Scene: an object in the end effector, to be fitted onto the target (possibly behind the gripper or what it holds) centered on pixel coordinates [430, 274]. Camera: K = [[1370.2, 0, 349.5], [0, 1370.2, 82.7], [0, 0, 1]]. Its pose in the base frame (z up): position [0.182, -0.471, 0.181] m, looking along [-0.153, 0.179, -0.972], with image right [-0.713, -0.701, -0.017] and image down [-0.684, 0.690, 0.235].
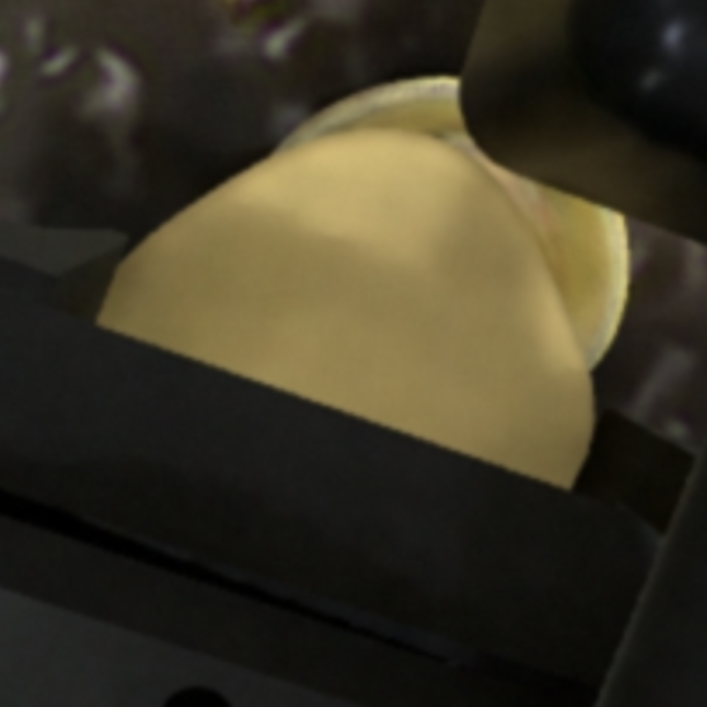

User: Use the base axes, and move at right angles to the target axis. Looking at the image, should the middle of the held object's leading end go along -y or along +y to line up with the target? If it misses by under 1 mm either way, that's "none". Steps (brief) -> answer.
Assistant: Move right ≈ 11.3 mm, along [-0.69, -0.73, 0.00]
Move to the far side ≈ -11.3 mm, along [-0.73, 0.69, 0.00]
y: 11.3 × -0.73 + -11.3 × 0.69 = -16.0 mm
Answer: -y
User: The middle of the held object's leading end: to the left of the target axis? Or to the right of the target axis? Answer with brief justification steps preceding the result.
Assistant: Leading end at (350, 368), target at (430, 274)
Gap along the axis ≈ 4.7 mm
Pushed straight on, it lands at (350, 353)
Its miss has a component of 82.1 px left
Scale that way ≈ 7.3 px/mm
Offset = 82.1 / 7.3 = 11.2 mm
Answer: Left
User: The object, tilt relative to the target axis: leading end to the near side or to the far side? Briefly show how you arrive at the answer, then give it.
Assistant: If it were straight, the object would be seen about 25° from end-on
It's seen about 29° from end-on
Its rear end leans 29 - 25 = 4° to the far side, so its leading end points to the near side
Answer: Near side
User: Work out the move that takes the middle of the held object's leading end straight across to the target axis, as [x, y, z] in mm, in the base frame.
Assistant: [0.5, -15.9, 0.0]
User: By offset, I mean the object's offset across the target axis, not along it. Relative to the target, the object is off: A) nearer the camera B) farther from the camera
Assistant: B
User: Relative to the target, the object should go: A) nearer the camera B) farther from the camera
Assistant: A
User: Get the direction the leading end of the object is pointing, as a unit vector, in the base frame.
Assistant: [0.05, -0.04, -1.00]
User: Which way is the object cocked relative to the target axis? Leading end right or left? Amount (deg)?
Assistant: 0°
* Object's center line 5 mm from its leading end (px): (349, 387)
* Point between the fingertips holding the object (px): (352, 365)
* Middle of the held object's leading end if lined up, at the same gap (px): (432, 287)
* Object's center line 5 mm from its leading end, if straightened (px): (349, 385)
